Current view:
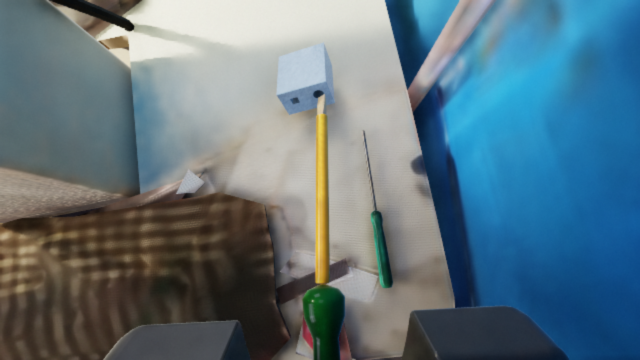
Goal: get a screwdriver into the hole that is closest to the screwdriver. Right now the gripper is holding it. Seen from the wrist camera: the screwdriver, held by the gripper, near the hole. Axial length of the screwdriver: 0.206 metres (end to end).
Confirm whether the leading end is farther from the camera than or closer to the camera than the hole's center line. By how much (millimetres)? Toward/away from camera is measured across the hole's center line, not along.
3 mm closer

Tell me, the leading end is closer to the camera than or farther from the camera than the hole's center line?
closer

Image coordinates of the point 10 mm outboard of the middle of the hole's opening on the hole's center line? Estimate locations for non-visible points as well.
[319, 105]

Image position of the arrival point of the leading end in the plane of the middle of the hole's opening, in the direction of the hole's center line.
[321, 90]

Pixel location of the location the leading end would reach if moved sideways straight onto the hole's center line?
[318, 99]

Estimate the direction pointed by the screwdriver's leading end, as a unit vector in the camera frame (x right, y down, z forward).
[-0.03, -0.94, 0.33]

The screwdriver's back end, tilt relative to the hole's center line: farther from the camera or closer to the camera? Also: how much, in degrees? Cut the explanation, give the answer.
9.4 degrees farther

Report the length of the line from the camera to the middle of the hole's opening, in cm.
19.8 cm

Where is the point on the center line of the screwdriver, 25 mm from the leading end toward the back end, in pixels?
[323, 130]

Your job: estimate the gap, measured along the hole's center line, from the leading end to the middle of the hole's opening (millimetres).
5

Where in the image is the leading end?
[321, 96]

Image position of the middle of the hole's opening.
[318, 94]

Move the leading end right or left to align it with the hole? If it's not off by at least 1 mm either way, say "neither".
left

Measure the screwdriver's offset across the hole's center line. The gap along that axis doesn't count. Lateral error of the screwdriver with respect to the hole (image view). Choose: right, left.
Right
